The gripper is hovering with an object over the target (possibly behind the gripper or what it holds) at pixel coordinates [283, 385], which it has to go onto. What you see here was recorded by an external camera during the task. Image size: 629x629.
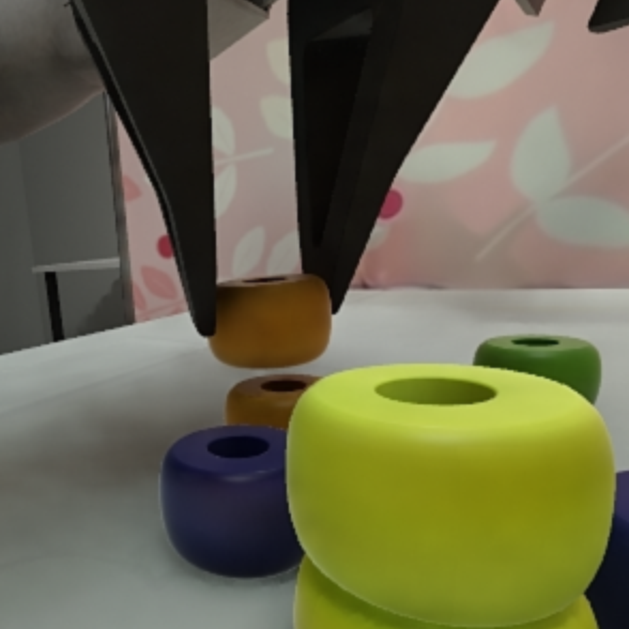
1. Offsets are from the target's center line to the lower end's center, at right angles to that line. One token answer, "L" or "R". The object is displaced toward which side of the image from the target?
L
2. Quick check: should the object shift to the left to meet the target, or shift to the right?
It should shift to the right.
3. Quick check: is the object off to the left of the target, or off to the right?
It's off to the left.
